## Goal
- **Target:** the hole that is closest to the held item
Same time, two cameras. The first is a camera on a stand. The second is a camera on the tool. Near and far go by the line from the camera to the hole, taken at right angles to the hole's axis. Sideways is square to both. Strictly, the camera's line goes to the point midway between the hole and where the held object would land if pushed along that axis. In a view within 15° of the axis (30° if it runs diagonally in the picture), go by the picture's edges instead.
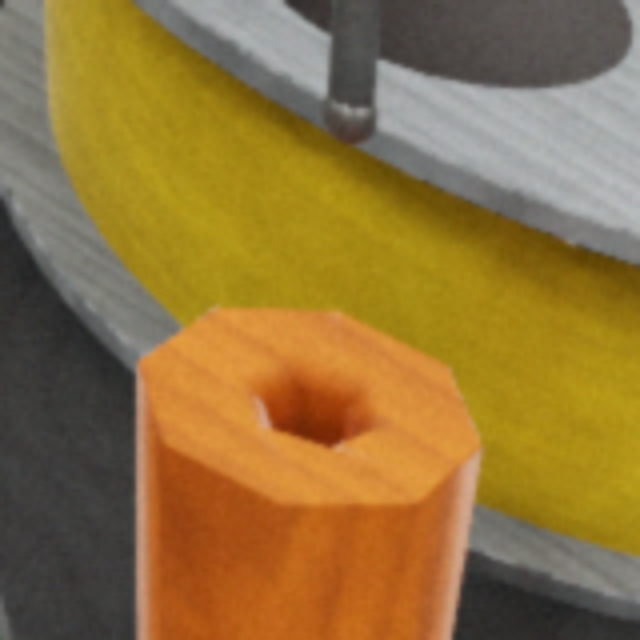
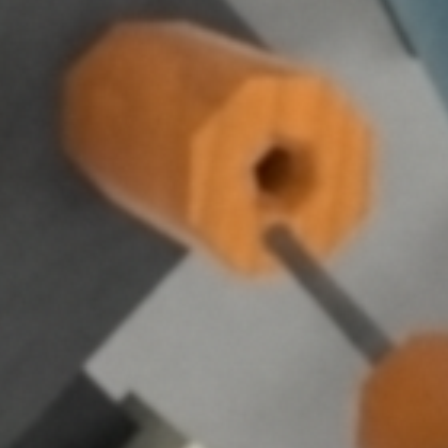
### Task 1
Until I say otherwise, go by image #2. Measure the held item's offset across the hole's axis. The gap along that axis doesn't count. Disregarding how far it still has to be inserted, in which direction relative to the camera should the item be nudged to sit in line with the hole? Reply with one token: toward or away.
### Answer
away

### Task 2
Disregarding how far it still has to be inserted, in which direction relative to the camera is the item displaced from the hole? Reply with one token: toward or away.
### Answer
toward

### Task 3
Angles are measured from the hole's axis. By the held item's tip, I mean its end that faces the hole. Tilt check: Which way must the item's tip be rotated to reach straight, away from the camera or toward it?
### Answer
The tip must be rotated 3.4° toward the camera.

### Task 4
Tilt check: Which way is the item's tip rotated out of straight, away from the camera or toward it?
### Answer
The tip is rotated 3.4° away from the camera.

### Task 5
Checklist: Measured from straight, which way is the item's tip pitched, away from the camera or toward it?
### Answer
The tip is pitched 3.4° away from the camera.

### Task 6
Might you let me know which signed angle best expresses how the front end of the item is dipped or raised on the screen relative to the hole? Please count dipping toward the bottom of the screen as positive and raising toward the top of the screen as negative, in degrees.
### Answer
-7.5°

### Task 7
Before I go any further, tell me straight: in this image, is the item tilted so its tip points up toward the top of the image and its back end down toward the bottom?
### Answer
Yes

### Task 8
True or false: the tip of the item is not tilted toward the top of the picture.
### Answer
False

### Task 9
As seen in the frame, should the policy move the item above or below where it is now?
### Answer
Above

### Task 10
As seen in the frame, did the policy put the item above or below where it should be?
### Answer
Below

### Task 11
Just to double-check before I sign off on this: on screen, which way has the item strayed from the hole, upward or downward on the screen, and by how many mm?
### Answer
Downward, 5.9 mm
